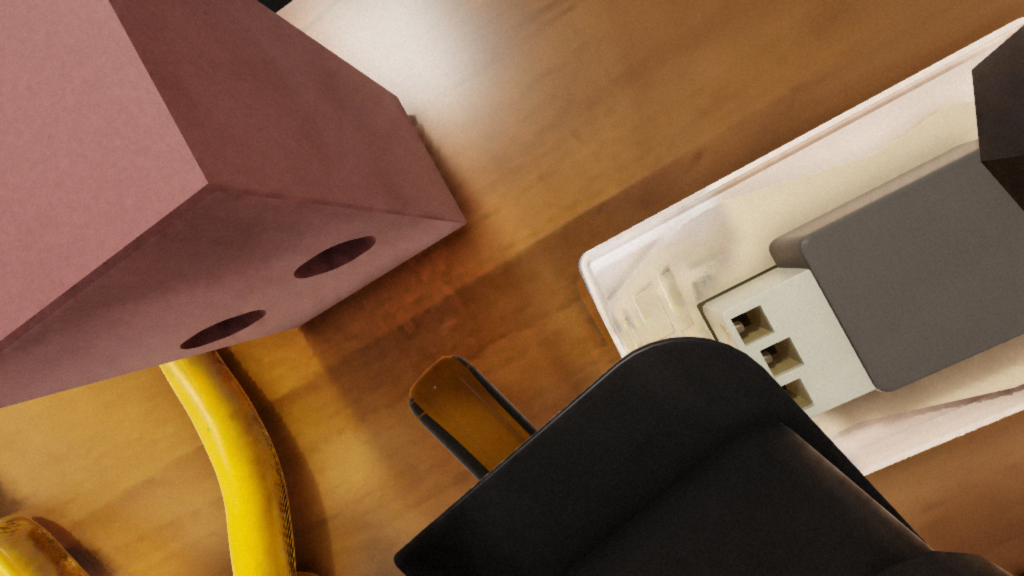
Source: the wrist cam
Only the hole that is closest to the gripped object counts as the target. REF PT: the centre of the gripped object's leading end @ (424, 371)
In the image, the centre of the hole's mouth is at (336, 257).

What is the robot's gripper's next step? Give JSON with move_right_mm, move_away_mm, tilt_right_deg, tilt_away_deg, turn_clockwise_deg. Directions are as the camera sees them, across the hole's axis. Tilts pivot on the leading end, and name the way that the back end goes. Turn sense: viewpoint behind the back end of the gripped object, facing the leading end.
{"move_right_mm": -4.6, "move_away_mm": -1.5, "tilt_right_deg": -16, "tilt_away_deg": -1, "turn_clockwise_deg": 0}
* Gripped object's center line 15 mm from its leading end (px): (473, 419)
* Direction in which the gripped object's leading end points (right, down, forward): [-0.69, -0.72, -0.07]
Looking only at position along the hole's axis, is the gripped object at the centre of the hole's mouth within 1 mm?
No
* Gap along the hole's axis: 30.0 mm
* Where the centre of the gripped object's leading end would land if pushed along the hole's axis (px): (358, 249)
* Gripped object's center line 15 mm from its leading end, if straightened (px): (458, 432)
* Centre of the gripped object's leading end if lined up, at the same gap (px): (405, 382)
